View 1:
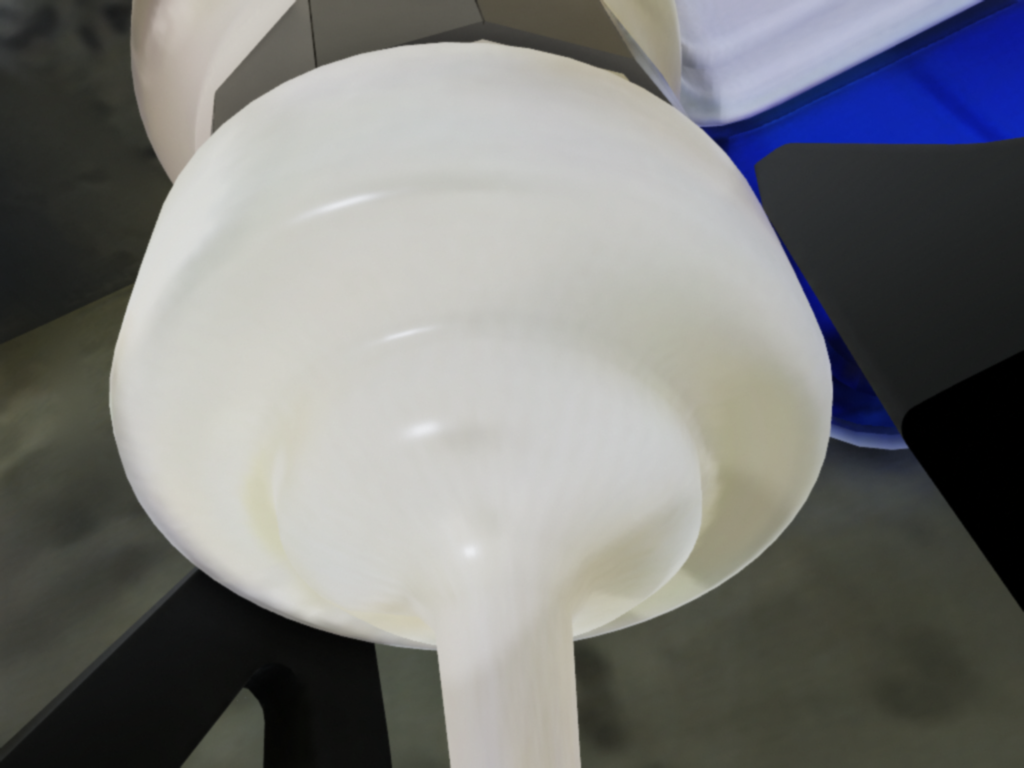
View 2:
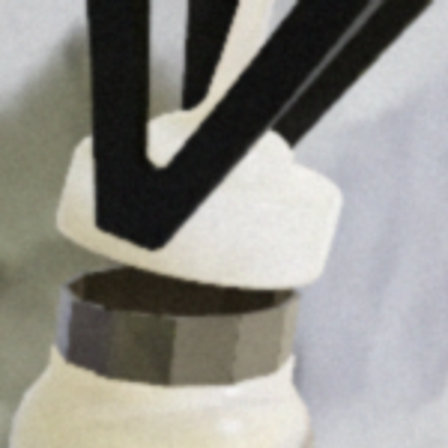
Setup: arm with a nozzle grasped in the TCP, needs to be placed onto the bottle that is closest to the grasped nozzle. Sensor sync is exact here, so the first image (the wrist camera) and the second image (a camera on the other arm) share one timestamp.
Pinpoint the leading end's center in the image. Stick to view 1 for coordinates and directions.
(479, 337)

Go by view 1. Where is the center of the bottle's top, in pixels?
(470, 276)

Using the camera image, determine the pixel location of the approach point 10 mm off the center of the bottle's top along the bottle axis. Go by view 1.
(490, 350)

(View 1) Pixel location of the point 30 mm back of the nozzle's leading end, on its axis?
(506, 634)

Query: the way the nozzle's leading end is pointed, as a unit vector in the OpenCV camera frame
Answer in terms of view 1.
[-0.09, -0.69, 0.72]

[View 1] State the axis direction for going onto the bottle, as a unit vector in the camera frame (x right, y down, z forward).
[-0.21, -0.74, 0.64]

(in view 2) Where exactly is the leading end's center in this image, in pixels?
(186, 249)

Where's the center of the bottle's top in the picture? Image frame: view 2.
(178, 289)

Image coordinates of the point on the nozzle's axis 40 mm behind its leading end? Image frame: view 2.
(243, 47)

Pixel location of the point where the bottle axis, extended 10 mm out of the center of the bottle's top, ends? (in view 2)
(184, 241)

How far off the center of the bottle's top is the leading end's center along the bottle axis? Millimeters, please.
8 mm

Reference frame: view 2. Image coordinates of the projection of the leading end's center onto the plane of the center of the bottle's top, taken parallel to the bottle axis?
(181, 288)

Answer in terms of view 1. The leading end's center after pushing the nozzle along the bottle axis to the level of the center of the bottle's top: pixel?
(463, 277)

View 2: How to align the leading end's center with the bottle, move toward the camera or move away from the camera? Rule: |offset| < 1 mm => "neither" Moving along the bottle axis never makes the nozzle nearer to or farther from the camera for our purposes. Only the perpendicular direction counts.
neither

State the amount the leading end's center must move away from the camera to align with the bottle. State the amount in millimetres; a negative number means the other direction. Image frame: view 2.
0

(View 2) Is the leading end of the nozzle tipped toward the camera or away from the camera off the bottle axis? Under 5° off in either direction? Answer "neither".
neither

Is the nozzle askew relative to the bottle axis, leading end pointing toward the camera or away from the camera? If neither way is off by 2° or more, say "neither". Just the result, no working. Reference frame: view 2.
neither

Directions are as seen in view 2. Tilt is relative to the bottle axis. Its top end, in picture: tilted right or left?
right

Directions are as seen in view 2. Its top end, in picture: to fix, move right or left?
left

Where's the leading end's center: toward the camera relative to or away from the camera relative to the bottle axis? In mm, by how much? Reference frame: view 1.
0 mm

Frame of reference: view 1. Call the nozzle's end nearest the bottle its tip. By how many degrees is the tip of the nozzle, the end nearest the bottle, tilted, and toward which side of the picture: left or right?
5.9° to the right
